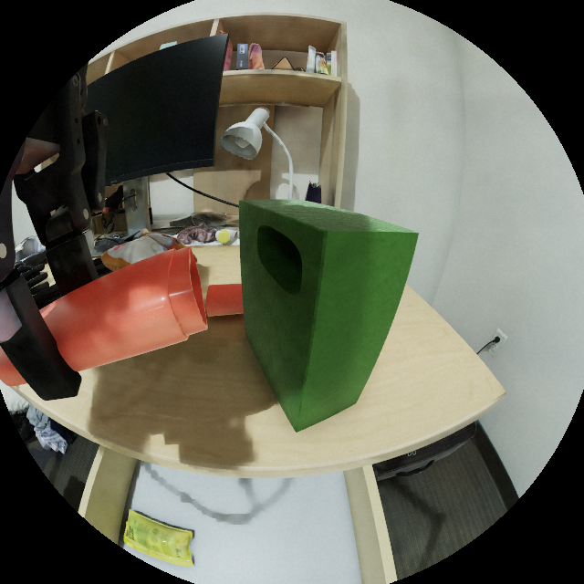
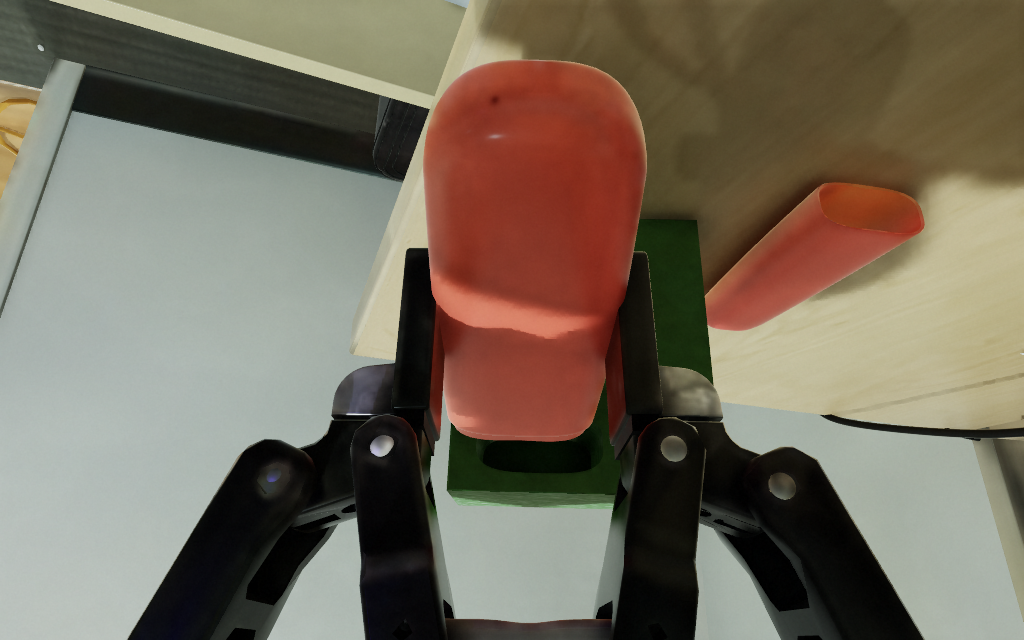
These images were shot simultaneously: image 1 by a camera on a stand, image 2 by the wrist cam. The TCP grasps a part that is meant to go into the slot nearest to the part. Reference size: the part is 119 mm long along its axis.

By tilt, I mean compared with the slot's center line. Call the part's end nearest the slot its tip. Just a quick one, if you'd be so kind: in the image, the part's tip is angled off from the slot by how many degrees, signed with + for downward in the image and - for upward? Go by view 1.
-8°
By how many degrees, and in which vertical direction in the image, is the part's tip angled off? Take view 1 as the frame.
8° up
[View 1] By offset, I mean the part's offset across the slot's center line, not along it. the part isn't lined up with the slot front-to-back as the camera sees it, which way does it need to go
back, away from the camera
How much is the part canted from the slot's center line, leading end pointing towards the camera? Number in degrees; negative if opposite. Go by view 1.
5
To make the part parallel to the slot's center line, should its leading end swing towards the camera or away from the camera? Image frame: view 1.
away
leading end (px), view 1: (196, 280)
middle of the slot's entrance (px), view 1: (274, 255)
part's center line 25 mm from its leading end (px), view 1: (131, 303)
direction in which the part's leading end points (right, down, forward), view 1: [0.90, -0.30, 0.32]
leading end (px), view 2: (520, 413)
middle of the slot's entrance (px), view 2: (539, 442)
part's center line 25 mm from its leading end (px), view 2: (522, 375)
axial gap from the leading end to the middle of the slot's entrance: 30.3 mm
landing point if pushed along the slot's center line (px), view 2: (520, 435)
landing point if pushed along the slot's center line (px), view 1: (281, 267)
